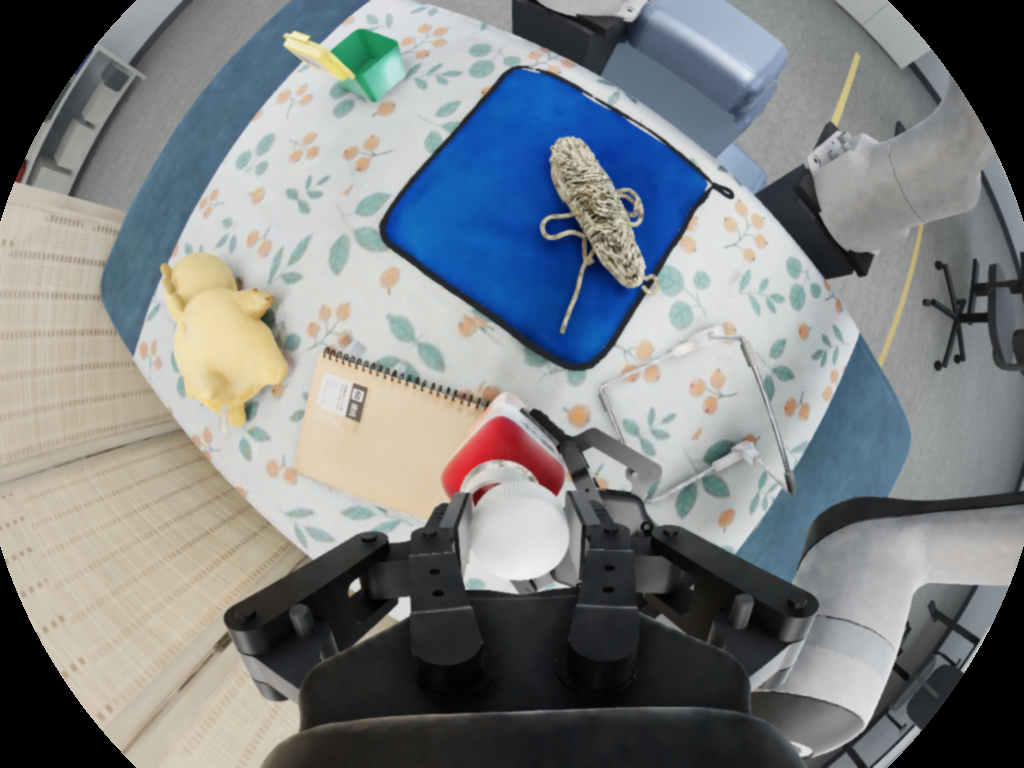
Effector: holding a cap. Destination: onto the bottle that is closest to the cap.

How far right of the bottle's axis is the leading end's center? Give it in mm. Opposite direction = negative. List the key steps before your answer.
Leading end at [518, 523], bottle at [498, 513]
Gap along the axis ≈ 3.7 mm
Pushed straight on, it lands at [518, 519]
Its miss has a component of 20.2 px right
Scale that way ≈ 2.25 px/mm
Offset = 20.2 / 2.25 = 9.0 mm
So: +9.0
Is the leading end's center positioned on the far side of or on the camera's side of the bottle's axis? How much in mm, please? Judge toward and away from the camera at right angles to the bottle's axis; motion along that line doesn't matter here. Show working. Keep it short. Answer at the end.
Leading end at [518, 523], bottle at [498, 513]
Gap along the axis ≈ 3.7 mm
Pushed straight on, it lands at [518, 519]
Its miss has a component of 5.3 px away from the camera
Scale that way ≈ 1.99 px/mm
Offset = 5.3 / 1.99 = 2.7 mm
So: 2.7 mm to the far side
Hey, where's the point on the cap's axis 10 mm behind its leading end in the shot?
[519, 533]
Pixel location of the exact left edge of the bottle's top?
[461, 511]
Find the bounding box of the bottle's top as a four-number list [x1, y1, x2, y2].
[462, 479, 535, 545]
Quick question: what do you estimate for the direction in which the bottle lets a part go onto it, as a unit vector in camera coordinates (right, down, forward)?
[0.01, -0.08, 1.00]
